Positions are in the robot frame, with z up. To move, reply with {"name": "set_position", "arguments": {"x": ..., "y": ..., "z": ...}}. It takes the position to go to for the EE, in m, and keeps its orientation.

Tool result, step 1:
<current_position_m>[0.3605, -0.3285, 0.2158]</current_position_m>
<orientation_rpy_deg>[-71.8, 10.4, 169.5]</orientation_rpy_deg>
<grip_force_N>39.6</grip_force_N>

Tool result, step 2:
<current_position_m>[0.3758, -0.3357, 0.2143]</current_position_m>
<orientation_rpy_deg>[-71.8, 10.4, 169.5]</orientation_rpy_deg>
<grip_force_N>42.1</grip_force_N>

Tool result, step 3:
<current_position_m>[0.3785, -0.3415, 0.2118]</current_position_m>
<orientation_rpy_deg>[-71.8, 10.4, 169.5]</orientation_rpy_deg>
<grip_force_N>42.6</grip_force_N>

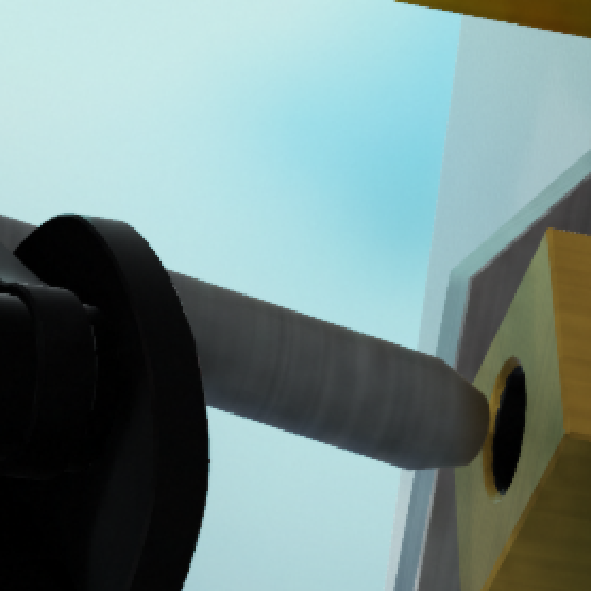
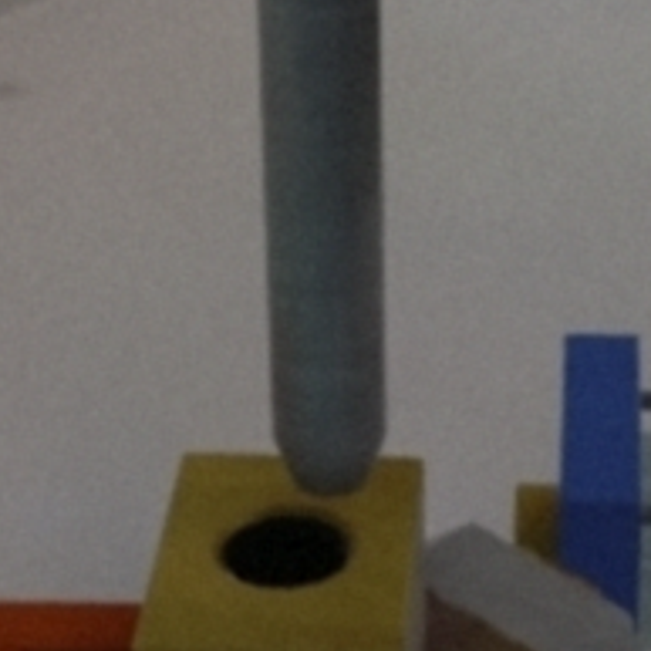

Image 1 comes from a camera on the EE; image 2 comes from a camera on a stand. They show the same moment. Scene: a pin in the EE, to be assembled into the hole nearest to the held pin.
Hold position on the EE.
{"name": "set_position", "arguments": {"x": 0.3785, "y": -0.3415, "z": 0.2118}}
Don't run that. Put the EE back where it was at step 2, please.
{"name": "set_position", "arguments": {"x": 0.3758, "y": -0.3357, "z": 0.2143}}
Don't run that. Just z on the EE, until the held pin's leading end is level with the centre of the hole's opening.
{"name": "set_position", "arguments": {"x": 0.3785, "y": -0.3415, "z": 0.2086}}
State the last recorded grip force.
42.6 N
